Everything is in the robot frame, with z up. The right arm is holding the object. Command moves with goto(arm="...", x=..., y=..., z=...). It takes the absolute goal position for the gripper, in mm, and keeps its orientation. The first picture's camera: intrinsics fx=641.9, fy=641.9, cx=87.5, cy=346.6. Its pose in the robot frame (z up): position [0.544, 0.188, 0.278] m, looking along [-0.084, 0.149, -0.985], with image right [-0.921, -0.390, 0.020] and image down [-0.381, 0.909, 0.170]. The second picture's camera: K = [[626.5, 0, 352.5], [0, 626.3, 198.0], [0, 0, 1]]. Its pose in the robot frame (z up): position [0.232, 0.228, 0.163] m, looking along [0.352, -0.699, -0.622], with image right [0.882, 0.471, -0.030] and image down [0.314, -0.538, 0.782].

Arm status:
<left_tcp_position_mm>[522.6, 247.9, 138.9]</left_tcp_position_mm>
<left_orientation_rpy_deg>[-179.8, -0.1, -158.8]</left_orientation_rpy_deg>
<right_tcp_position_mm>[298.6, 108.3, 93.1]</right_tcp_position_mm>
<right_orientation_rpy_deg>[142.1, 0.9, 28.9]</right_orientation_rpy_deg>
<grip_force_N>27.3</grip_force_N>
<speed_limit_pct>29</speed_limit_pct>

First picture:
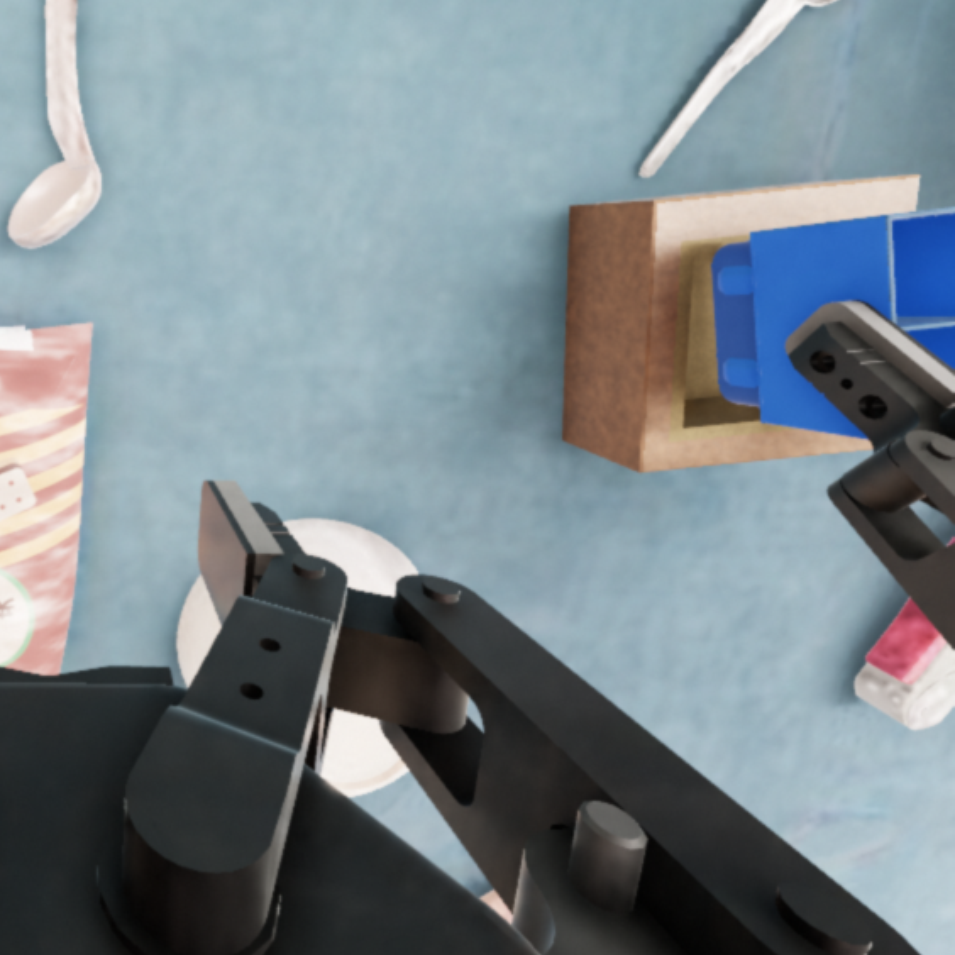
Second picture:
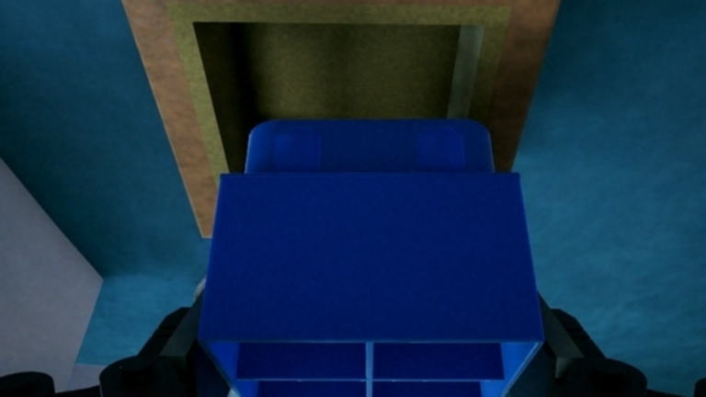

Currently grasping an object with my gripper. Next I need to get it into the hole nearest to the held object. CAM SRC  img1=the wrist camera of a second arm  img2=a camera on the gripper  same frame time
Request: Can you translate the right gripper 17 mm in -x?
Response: goto(arm="right", x=281.6, y=108.3, z=93.1)
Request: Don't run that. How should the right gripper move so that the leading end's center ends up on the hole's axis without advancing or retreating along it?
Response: goto(arm="right", x=287.4, y=112.3, z=93.1)
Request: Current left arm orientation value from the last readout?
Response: [-179.8, -0.1, -158.8]
